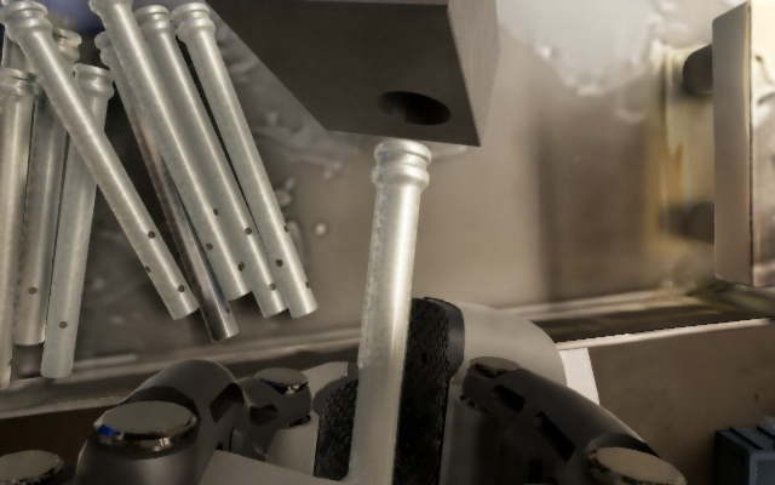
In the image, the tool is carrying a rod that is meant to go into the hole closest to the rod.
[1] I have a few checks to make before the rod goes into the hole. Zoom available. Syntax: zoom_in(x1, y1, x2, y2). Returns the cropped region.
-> zoom_in(280, 80, 580, 380)
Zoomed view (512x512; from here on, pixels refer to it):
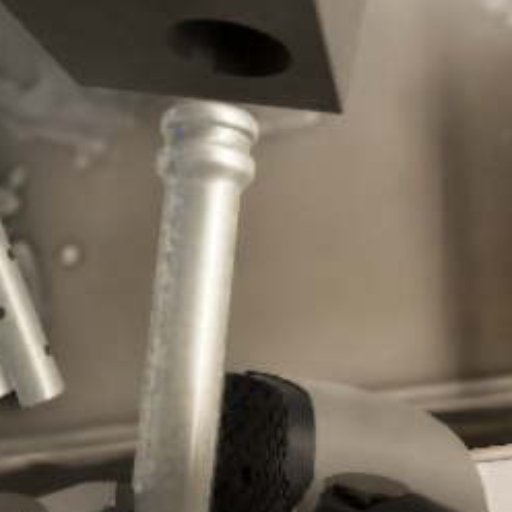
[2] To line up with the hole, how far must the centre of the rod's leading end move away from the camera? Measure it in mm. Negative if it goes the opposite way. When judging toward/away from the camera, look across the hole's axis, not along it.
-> 1
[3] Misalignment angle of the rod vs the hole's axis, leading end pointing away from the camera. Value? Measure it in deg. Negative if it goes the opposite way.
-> 0.5
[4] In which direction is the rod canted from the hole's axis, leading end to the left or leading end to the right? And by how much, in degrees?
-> 5.8° left
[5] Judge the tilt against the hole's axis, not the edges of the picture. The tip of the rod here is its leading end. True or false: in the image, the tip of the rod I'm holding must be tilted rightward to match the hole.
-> True
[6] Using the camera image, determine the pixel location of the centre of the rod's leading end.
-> (210, 117)
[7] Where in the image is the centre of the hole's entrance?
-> (228, 49)
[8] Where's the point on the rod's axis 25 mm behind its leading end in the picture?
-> (193, 279)
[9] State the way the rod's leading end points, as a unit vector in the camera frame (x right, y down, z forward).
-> [0.11, -0.98, 0.15]
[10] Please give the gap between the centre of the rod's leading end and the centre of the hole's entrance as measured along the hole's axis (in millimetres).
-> 11
